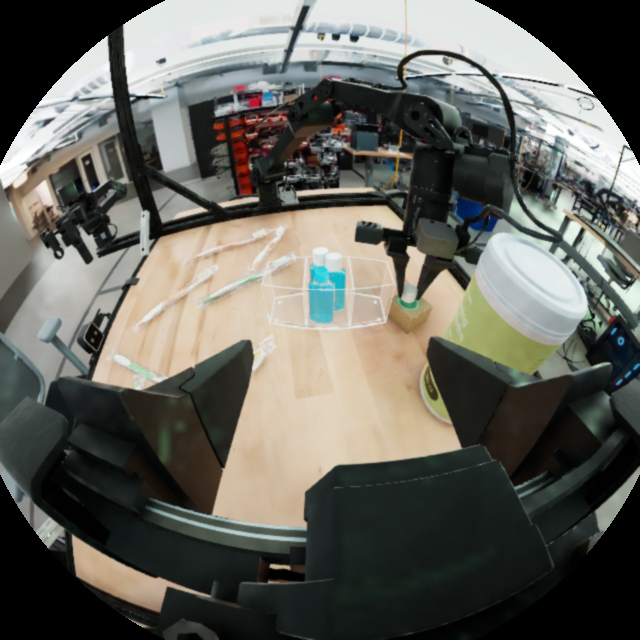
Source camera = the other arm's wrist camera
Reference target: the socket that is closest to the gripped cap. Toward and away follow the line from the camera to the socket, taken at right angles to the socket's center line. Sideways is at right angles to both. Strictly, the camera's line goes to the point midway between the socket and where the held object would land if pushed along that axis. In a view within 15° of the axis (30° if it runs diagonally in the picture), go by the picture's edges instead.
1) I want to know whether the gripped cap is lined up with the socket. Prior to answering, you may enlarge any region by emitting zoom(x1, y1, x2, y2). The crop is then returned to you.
zoom(350, 220, 450, 320)
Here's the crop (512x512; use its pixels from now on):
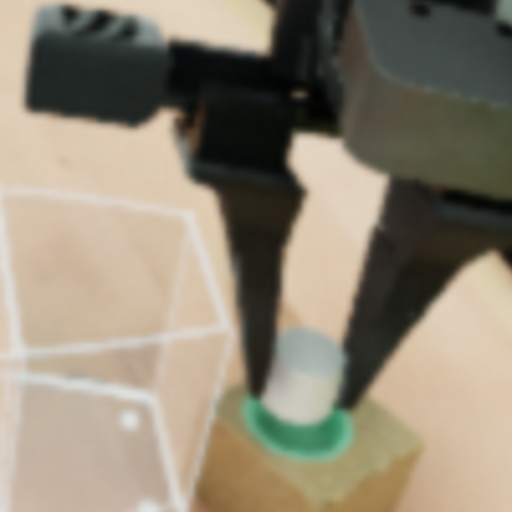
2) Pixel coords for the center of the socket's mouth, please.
(298, 419)
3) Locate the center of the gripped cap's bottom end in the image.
(294, 397)
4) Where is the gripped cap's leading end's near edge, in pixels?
(286, 422)
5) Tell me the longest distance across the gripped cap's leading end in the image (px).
78 px
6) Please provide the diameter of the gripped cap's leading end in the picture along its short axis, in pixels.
50 px
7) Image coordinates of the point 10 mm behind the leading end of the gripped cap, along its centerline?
(303, 372)
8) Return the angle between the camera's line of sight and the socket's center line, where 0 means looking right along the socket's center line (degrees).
49°
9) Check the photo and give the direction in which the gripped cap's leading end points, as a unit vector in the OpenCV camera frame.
[-0.01, 0.65, 0.76]
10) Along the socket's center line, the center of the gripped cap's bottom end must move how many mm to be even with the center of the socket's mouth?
7.6 mm
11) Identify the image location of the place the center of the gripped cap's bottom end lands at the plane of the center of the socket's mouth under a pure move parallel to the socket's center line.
(288, 416)
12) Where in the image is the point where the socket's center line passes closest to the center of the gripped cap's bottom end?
(304, 400)
